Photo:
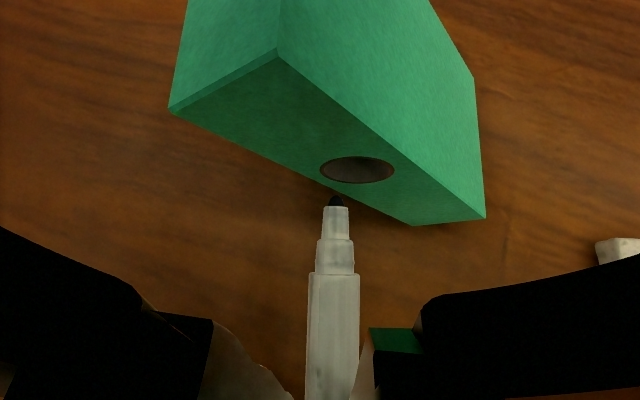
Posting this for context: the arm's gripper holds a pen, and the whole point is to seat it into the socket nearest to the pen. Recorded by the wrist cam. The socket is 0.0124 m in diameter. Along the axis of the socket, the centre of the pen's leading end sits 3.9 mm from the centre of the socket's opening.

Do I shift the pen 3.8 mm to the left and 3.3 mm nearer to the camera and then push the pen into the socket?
No. That move goes the wrong way. Swing the pen's tail end 8.3° nearer to the camera, pivoting on its leading end. Shift the pen 3.8 mm to the right and 3.3 mm nearer to the camera. Then guide it straight in.
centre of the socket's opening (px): (356, 171)
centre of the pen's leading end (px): (336, 195)
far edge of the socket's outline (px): (355, 182)
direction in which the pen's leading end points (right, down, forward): [0.03, -0.99, 0.15]
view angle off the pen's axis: 80.8°
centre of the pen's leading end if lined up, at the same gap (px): (356, 190)
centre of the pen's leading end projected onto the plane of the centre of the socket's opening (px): (336, 176)
